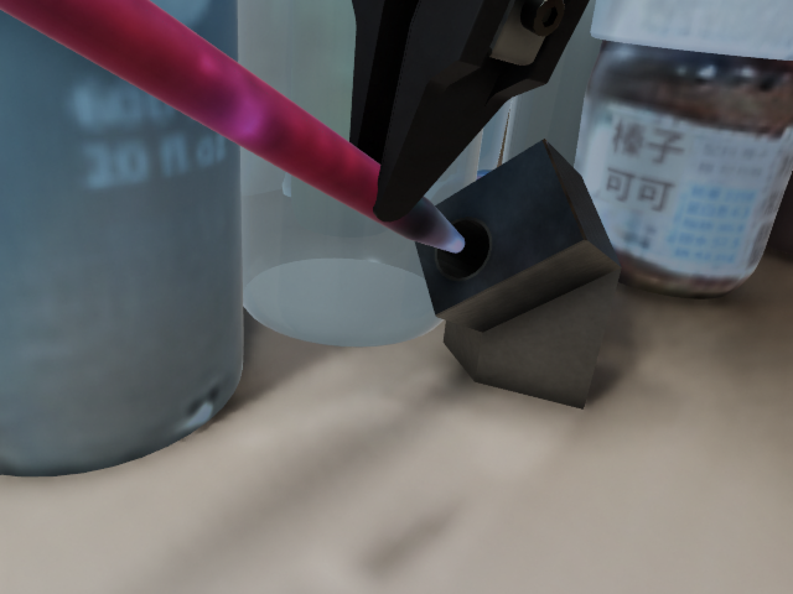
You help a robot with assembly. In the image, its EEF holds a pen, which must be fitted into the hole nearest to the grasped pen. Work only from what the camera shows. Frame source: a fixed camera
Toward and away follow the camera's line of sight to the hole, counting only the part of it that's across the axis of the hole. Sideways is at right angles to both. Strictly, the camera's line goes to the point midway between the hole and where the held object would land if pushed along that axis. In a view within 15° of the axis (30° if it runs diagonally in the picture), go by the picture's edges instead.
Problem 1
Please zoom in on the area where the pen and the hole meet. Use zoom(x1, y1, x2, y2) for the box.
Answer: zoom(370, 170, 530, 330)
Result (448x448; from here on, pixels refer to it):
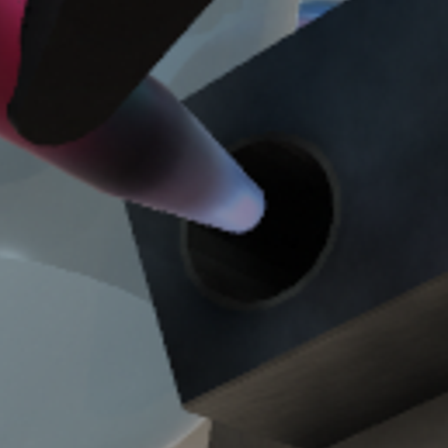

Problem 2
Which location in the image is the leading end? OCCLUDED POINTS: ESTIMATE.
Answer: x=241, y=208

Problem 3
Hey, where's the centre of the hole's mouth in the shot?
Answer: x=257, y=220

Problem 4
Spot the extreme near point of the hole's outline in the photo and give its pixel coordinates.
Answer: x=321, y=254

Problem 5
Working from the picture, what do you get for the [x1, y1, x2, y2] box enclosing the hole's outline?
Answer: [186, 140, 332, 301]

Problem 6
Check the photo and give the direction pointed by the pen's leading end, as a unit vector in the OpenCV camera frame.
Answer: [0.55, 0.23, 0.80]

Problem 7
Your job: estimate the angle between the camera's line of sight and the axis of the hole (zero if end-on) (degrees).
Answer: 35.4 degrees

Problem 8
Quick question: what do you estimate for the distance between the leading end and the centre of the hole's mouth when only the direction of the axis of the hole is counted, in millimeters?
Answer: 3.2 mm

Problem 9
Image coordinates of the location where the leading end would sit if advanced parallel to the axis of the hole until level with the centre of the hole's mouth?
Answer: x=261, y=218

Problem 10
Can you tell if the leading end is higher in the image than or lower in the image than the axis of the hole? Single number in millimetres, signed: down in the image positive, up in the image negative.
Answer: -0.3

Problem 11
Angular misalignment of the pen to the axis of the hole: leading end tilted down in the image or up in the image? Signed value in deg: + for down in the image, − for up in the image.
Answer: 2.5

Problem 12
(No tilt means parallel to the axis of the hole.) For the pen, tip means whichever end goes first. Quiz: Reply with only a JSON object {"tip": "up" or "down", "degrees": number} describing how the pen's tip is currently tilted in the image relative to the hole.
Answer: {"tip": "down", "degrees": 2.5}

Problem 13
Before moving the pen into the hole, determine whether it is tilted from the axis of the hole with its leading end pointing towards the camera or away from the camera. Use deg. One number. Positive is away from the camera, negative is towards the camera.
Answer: 2.2

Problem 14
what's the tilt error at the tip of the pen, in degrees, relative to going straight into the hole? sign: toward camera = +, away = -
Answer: -2.2°

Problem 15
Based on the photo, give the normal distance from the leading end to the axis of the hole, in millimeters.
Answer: 0.4 mm

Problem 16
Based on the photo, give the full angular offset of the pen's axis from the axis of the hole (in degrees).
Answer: 3.3 degrees
